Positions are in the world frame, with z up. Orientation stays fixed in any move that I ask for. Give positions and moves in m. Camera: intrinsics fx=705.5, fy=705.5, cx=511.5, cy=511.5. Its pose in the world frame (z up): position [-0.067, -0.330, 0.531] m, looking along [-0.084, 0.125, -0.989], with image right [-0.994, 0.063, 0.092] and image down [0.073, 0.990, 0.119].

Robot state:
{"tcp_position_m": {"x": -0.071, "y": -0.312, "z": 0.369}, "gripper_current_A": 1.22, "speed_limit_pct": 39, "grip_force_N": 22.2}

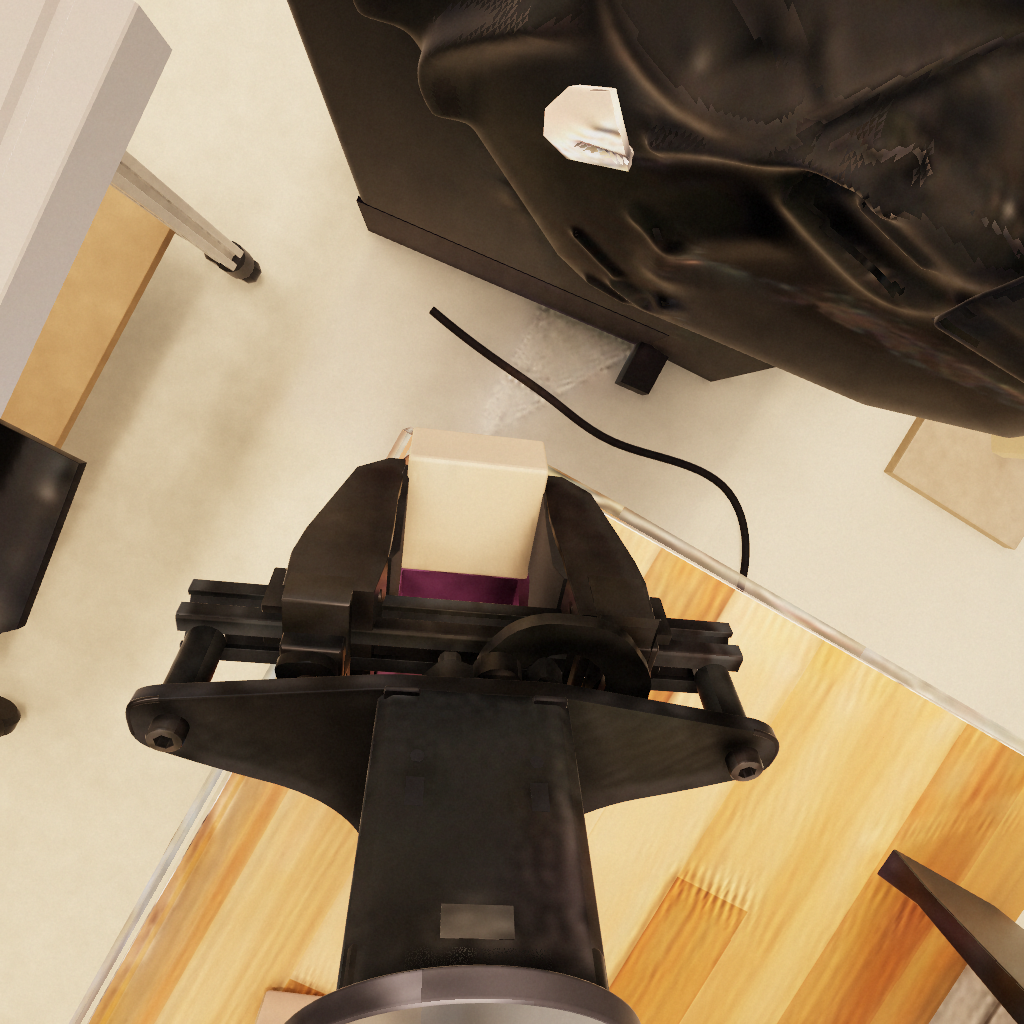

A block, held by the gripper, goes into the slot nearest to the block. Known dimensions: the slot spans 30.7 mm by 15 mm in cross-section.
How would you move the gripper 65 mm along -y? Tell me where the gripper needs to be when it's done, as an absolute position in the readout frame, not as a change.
{"x": -0.071, "y": -0.377, "z": 0.369}
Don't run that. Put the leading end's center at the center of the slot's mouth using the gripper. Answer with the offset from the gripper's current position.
{"x": 0.002, "y": 0.011, "z": -0.008}
